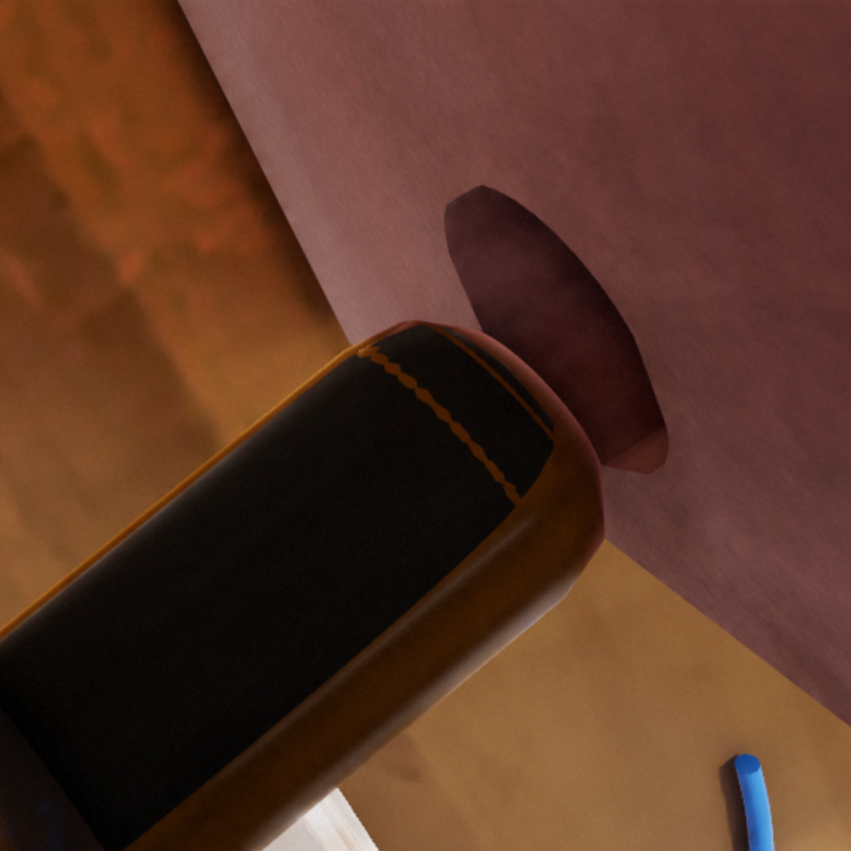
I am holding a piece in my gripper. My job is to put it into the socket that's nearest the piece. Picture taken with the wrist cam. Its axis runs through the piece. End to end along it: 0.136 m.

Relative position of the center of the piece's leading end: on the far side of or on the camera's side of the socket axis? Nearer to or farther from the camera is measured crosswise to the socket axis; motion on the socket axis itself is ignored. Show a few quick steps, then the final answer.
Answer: Leading end at (535, 399), socket at (546, 333)
Gap along the axis ≈ 3.4 mm
Pushed straight in, it lands at (592, 362)
Its miss has a component of 20.5 px towards the camera
Scale that way ≈ 7.11 px/mm
Offset = 20.5 / 7.11 = 2.9 mm
Answer: camera's side
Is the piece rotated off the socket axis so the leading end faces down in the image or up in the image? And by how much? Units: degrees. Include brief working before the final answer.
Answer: Leading end at (535, 399)
20 mm back along its center line: (221, 656)
If it were straight, that would be at (193, 617)
The difference has a component of 48.0 px down in the image
At about 20.69 px/mm, that's 48.0 / 20.69 = 2.3 mm
Its back end leans asin(2.3 / 20) = 7° that way, so its leading end points up in the image
Answer: up, 7°
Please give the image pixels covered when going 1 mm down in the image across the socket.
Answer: 19.2
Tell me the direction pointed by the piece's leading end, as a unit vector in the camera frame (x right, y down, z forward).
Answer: [0.77, -0.63, 0.02]
